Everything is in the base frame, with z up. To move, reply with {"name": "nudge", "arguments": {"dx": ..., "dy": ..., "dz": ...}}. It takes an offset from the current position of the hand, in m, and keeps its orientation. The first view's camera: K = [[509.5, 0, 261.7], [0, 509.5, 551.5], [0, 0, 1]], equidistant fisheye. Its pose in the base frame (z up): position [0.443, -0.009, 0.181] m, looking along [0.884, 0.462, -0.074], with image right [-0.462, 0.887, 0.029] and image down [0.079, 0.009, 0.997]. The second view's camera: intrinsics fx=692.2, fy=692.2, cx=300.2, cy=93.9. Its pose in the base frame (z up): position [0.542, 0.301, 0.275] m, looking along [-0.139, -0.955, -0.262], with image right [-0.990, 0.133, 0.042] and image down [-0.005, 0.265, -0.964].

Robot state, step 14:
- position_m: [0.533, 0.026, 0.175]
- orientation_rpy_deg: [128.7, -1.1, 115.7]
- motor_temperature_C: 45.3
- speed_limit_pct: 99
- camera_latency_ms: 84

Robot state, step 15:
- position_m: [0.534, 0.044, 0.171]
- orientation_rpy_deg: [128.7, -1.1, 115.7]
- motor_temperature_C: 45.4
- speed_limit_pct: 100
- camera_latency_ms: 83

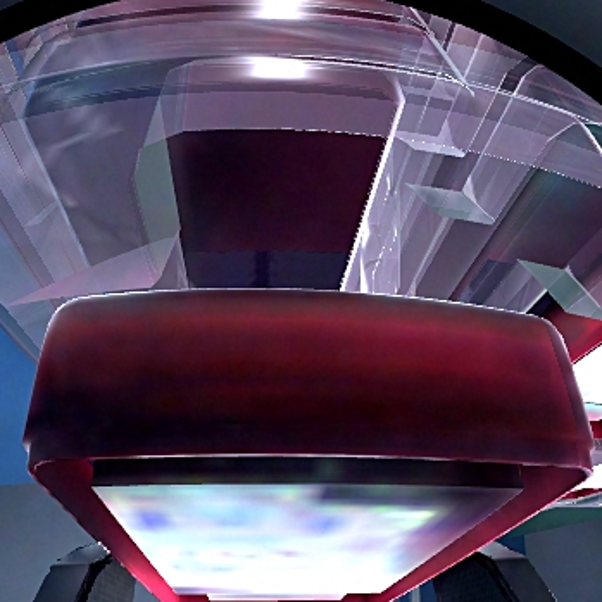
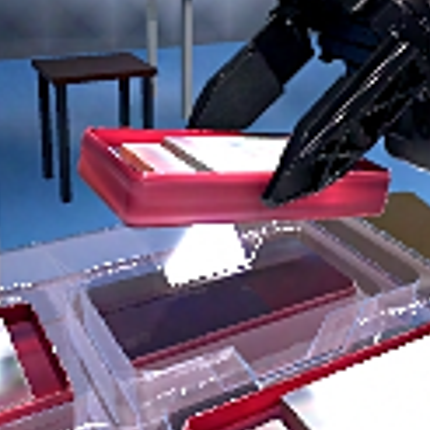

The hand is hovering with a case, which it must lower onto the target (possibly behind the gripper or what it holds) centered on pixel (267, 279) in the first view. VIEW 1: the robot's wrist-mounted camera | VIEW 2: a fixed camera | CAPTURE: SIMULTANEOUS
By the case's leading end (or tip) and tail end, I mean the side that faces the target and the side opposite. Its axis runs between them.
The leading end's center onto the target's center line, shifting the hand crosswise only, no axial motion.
{"name": "nudge", "arguments": {"dx": 0.001, "dy": -0.002, "dz": 0.000}}

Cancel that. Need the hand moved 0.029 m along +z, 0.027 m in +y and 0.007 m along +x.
{"name": "nudge", "arguments": {"dx": 0.007, "dy": 0.027, "dz": 0.029}}
